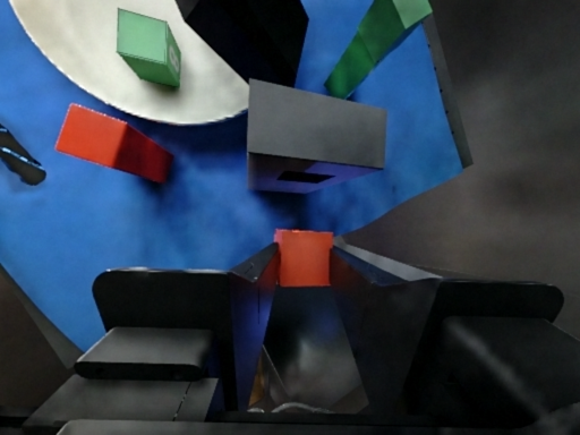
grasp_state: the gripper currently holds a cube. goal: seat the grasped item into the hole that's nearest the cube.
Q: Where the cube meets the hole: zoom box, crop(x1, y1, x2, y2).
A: crop(190, 120, 380, 310)
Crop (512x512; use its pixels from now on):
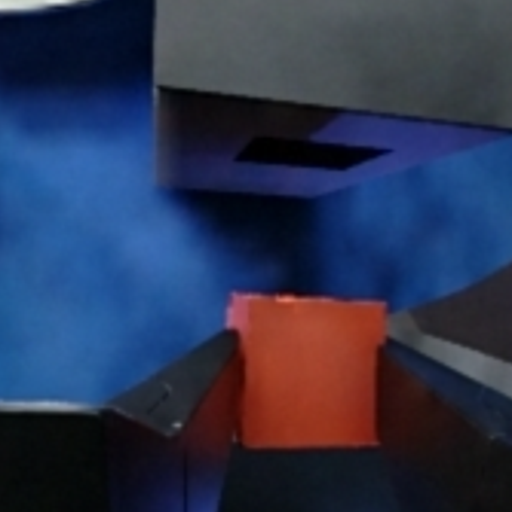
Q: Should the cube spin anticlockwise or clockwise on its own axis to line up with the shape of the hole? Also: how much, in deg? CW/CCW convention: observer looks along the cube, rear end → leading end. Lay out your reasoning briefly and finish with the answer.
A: Across its leading end, its midline runs from (238, 294) to (360, 301)
Matched to the hole, that would run from (239, 294) to (359, 301)
So it's rolled about 1° anticlockwise
So: clockwise, 1 degree
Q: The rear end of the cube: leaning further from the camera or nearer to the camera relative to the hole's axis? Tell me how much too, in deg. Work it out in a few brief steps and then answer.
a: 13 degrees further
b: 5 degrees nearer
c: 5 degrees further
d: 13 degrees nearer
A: If it were straight, the cube would be seen about 96° from end-on
It's seen about 91° from end-on
Its rear end leans 96 - 91 = 5° nearer to the camera, so its leading end points further from the camera
So: b
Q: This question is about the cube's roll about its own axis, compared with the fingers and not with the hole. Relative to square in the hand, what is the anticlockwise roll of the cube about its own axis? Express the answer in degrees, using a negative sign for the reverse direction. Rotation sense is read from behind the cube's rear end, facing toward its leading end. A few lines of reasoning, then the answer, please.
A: Across its leading end, its midline runs from (238, 294) to (360, 301)
Square in the fingers, that would run from (238, 294) to (364, 301)
So it's rolled about 12° clockwise
So: -12
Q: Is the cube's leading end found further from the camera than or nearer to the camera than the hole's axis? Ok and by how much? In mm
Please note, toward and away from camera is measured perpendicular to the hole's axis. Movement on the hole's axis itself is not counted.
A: Hard to tell from this view: probably between 4.0 mm nearer and 10.0 mm further. I'd look again from closer, or from another side.
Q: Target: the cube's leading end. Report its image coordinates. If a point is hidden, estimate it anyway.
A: (301, 297)
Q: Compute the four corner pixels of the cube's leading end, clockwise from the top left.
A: (230, 293), (339, 299), (387, 303), (250, 296)
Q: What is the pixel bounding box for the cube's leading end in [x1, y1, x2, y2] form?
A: [230, 293, 387, 303]
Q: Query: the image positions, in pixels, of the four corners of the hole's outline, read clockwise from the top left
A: (255, 135), (396, 149), (343, 170), (232, 161)
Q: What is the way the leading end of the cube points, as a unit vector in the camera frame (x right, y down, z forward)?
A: [0.06, -1.00, 0.06]
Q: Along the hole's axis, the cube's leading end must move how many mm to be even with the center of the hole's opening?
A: 33.6 mm
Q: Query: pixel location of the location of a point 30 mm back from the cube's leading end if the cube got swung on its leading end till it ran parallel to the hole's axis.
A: (296, 422)
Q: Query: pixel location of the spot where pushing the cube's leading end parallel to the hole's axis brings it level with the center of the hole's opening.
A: (307, 156)
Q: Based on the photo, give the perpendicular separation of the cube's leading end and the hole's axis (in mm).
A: 0.2 mm
